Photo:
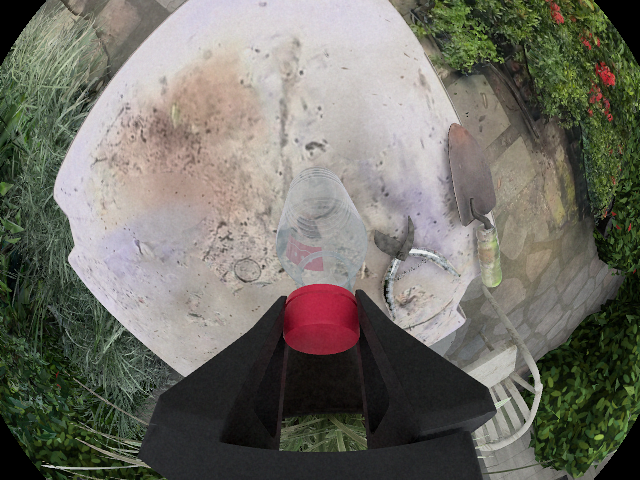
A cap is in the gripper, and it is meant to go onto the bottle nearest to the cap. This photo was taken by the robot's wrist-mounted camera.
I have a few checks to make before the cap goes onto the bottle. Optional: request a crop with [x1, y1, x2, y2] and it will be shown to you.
[240, 230, 380, 370]
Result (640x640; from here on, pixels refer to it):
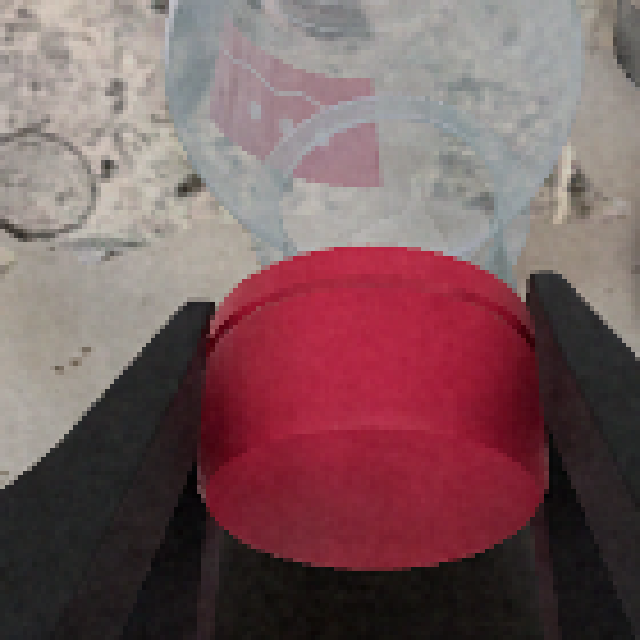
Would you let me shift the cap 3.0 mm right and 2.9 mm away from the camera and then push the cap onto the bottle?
Not yet. Swing the cap's back end 4° right and 15° toward the camera, pivoting on its leading end. Then make that move, and slide it straight on.
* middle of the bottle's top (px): (399, 308)
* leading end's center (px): (372, 345)
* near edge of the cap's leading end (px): (358, 244)
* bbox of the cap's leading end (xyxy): [209, 244, 535, 425]
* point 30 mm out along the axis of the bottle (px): (422, 526)
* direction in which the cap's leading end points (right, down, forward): [0.01, -0.66, 0.75]
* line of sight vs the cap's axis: 56°
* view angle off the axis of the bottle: 39°
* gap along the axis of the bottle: 8.9 mm
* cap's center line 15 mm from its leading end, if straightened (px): (380, 455)
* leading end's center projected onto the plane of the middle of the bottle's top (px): (368, 289)
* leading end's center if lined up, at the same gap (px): (405, 364)
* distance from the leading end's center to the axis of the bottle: 4.2 mm
